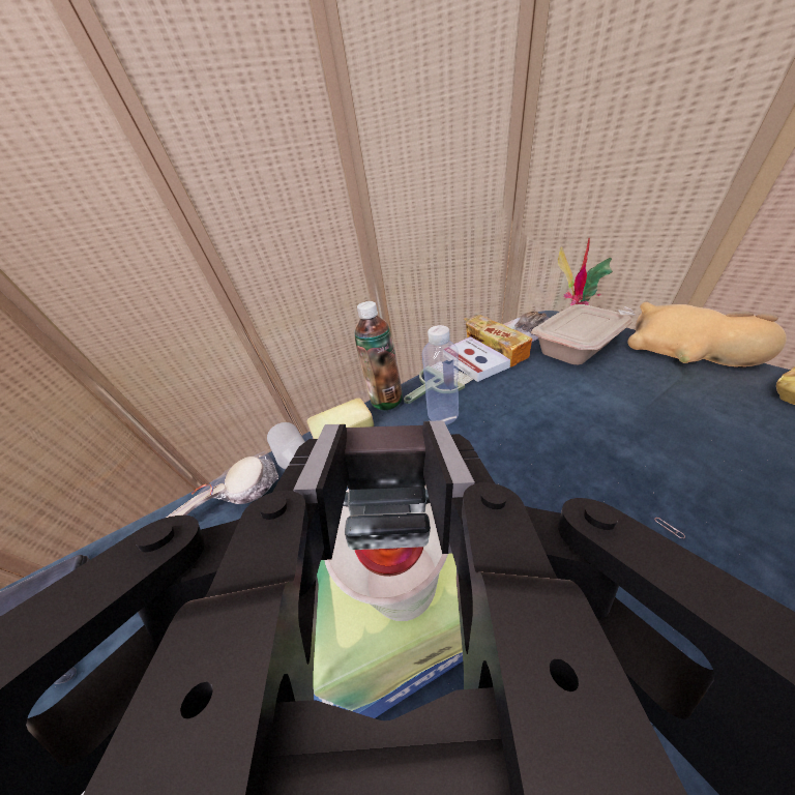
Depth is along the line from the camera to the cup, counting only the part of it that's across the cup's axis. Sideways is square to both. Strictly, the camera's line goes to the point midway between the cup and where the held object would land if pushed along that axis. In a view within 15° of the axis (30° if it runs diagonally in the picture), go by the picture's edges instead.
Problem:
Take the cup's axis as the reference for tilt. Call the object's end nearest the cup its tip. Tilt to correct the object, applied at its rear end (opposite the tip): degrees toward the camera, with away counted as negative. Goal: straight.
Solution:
-4°
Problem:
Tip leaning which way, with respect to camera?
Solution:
Away from the camera.
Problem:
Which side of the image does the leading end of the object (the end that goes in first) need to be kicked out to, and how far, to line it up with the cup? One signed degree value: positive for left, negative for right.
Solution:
-7°
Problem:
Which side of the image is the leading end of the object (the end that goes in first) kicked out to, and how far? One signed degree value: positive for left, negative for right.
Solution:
7°
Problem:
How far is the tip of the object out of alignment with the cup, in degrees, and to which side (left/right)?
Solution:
7 degrees, left
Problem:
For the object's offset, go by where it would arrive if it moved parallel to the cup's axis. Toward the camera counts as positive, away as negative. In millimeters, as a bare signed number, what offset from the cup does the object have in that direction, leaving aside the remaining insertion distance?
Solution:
11.0
